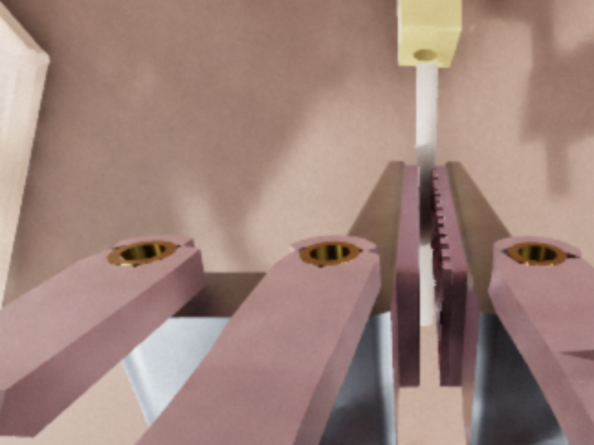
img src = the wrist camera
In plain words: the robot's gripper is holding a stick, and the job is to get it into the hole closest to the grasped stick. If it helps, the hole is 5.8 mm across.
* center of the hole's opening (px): (425,55)
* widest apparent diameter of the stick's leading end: 21 px
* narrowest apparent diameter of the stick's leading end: 5 px
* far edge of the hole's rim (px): (425,61)
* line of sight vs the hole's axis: 64.8°
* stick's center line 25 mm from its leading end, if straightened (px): (428,177)
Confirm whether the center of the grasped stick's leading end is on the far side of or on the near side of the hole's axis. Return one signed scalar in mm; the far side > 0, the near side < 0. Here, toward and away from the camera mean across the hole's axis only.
-3
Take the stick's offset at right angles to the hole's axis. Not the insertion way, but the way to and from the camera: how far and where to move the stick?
3 mm farther from the camera
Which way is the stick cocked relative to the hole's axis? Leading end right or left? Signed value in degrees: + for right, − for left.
+1.7
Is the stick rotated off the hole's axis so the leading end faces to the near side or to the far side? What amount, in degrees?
near side, 13.2°
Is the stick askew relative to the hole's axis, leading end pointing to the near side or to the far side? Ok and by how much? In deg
near side, 13.2°
